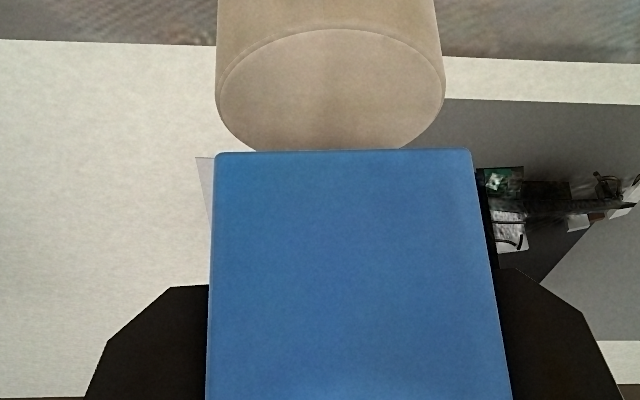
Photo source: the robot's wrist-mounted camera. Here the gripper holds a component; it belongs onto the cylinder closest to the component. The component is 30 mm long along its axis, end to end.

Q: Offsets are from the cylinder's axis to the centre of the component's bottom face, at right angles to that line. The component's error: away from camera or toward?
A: Away from the camera.
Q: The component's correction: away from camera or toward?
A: Toward the camera.
